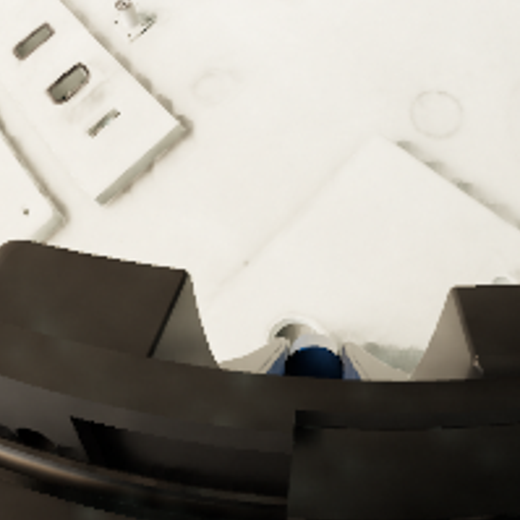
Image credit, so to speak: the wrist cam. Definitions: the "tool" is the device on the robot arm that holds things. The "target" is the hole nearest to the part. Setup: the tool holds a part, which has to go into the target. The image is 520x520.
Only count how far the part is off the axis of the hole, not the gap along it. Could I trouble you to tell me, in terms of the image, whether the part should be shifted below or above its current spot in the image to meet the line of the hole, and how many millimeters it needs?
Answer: Above, 5.4 mm
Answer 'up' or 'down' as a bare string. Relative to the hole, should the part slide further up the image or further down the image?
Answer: up
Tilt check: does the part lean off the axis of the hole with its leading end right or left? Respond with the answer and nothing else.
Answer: Left
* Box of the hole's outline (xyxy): [268, 317, 318, 365]
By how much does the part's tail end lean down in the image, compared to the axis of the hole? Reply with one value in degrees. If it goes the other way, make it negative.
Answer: +10
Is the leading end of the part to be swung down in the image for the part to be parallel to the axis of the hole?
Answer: Yes
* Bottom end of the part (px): (313, 355)
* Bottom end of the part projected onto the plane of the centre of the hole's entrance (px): (315, 356)
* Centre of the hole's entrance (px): (293, 341)
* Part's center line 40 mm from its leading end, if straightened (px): (303, 344)
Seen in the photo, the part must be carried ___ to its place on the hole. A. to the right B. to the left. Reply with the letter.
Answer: B
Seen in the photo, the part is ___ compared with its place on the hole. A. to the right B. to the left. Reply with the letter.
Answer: A
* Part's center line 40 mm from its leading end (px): (313, 371)
